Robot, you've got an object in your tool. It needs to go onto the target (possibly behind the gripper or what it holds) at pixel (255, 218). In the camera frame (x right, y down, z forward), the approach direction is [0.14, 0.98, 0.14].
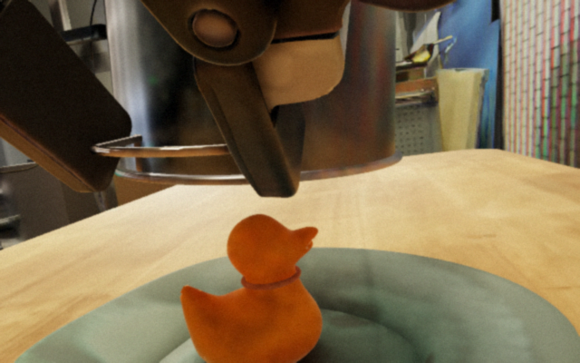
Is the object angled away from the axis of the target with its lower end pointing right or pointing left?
Left
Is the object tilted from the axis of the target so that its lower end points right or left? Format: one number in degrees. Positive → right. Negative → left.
-5
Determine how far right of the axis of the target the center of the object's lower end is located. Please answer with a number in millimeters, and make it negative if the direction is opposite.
+5.1
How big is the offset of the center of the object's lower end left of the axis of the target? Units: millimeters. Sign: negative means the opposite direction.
-5.1
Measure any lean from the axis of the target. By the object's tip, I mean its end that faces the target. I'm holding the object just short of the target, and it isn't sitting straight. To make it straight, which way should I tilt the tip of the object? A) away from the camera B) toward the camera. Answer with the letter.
B
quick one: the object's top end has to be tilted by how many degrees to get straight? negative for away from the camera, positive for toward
-3°
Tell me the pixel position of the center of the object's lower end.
(261, 159)
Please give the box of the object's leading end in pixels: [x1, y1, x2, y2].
[112, 145, 402, 187]
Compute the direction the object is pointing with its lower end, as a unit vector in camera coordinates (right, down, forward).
[0.04, 0.98, 0.19]
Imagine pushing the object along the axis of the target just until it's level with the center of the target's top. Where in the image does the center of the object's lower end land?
(269, 216)
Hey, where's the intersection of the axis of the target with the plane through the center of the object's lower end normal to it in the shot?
(246, 161)
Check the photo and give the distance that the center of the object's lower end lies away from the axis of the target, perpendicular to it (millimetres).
5.1 mm
